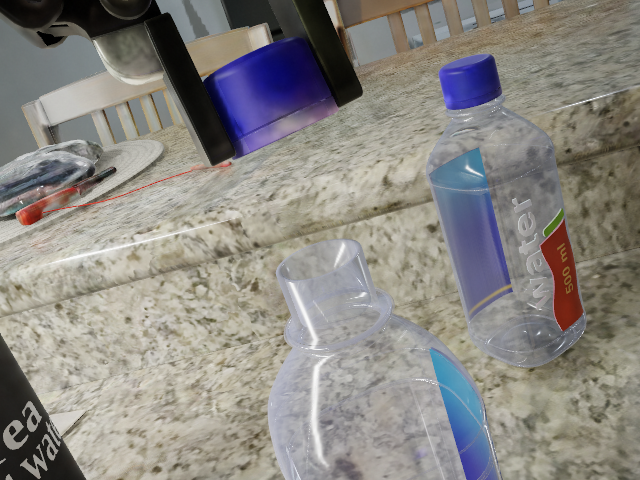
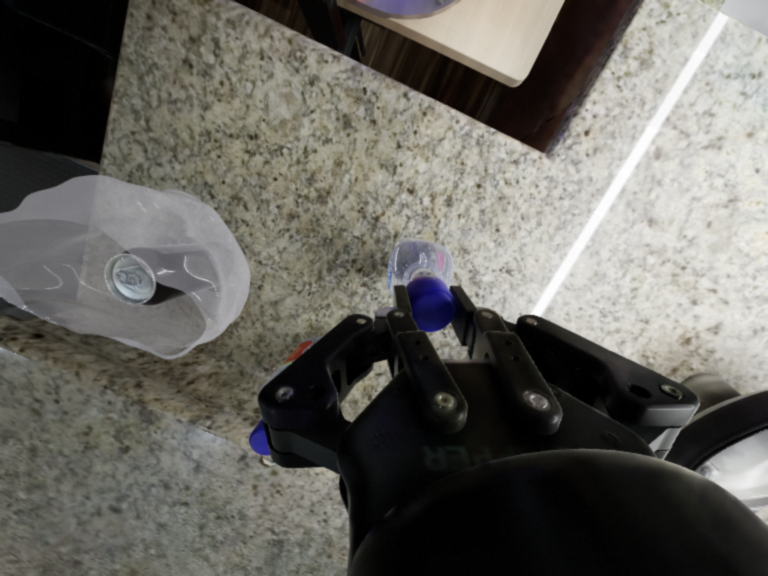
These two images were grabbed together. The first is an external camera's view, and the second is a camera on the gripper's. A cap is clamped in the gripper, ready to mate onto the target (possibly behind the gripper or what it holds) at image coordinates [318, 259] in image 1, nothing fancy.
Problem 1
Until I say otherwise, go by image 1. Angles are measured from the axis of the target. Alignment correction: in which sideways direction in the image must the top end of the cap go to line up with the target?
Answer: Right
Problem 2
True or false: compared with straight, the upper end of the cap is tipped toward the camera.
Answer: False
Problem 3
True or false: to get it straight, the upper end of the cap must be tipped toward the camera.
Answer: True
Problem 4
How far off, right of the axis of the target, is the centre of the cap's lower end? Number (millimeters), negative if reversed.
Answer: 2.9
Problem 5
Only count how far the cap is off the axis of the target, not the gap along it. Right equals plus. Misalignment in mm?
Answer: 2.9 mm
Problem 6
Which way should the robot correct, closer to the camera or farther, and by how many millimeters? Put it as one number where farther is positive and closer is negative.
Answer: -1.7 mm
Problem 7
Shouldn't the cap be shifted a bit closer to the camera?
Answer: Yes
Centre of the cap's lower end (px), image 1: [286, 135]
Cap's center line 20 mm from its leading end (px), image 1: [252, 63]
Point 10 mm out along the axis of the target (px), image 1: [307, 227]
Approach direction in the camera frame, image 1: [0.31, 0.88, 0.36]
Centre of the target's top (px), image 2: [424, 284]
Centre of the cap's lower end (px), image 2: [425, 296]
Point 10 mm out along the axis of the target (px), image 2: [426, 287]
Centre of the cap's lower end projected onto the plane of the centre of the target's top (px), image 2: [420, 285]
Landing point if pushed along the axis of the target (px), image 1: [327, 253]
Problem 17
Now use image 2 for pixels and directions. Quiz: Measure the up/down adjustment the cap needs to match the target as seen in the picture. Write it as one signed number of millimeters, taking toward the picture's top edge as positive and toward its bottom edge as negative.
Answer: +1.0 mm
